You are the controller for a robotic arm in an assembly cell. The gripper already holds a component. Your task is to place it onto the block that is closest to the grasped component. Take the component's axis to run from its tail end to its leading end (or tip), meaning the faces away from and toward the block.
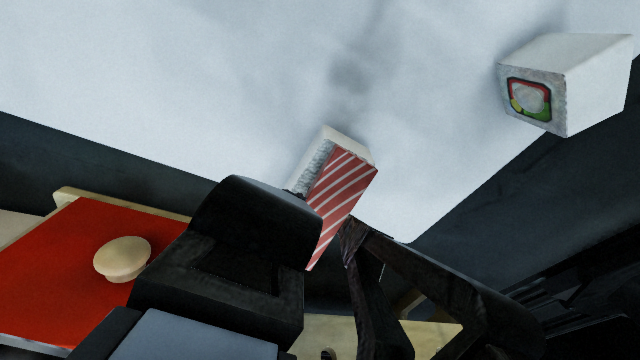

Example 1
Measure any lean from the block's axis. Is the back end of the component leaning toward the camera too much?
Yes

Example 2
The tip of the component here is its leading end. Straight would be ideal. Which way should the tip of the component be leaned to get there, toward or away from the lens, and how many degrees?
Toward the lens, 16°
